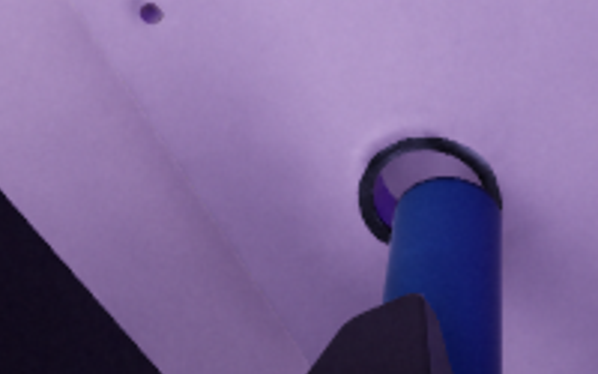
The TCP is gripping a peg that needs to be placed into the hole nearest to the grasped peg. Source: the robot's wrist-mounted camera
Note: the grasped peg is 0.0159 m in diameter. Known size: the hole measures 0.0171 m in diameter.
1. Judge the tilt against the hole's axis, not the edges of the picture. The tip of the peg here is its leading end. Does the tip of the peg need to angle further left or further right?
Further right
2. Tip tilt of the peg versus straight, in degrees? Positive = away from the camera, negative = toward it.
-6°
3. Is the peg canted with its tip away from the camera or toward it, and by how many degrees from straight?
Tip toward the camera, 6°
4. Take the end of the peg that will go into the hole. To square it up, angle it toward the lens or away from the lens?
Away from the lens
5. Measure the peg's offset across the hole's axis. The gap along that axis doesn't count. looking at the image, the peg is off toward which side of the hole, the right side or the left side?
the right side
